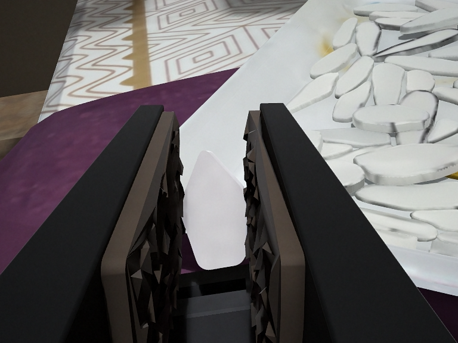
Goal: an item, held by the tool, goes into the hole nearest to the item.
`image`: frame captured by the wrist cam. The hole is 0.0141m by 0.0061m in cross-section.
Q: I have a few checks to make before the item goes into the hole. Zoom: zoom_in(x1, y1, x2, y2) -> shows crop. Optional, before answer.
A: zoom_in(80, 83, 340, 343)
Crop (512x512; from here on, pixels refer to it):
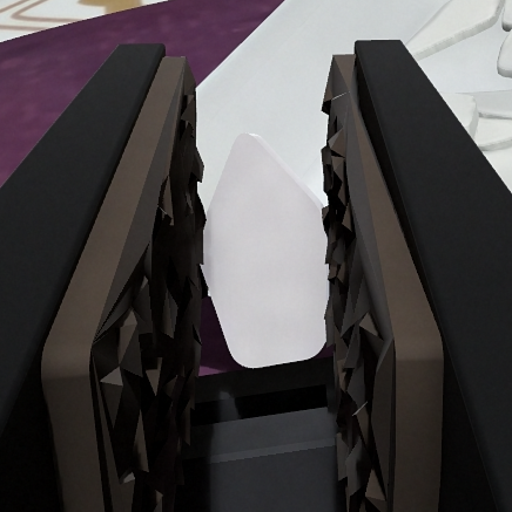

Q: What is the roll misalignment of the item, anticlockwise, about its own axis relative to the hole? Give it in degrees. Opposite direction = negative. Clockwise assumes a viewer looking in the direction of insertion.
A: -8

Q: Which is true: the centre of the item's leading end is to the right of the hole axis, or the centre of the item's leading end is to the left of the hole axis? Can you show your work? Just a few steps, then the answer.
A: Leading end at (283, 360), hole at (255, 405)
Gap along the axis ≈ 5.2 mm
Pushed straight in, it lands at (291, 413)
Its miss has a component of 35.0 px to the right
Scale that way ≈ 10.52 px/mm
Offset = 35.0 / 10.52 = 3.3 mm
So: Right

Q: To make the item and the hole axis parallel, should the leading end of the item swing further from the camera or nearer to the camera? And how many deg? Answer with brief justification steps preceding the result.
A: If it were straight, the item would be seen about 72° from end-on
It's seen about 79° from end-on
Its rear end leans 79 - 72 = 7° further from the camera, so its leading end points nearer to the camera
So: Further, 7°

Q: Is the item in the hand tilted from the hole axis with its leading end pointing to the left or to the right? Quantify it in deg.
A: Left, 1°

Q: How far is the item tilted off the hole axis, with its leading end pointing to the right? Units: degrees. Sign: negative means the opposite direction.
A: -1

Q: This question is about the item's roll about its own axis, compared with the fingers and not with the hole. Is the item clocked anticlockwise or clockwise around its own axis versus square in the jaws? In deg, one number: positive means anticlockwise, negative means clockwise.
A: -10

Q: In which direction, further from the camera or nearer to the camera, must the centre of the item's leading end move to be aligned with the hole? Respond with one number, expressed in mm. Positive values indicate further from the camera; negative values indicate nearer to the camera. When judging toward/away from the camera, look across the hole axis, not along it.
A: 3.7

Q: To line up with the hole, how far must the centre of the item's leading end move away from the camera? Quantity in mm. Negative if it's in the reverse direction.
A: 3.7

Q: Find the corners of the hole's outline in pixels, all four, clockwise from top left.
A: (187, 404), (325, 384), (327, 406), (179, 428)

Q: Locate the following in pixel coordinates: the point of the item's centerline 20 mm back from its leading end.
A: (253, 147)

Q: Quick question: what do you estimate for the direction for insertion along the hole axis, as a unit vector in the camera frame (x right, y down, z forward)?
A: [0.15, 0.98, 0.12]

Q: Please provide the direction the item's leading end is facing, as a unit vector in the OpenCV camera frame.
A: [0.14, 0.99, 0.00]

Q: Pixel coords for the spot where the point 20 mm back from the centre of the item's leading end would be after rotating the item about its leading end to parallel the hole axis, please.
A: (248, 148)
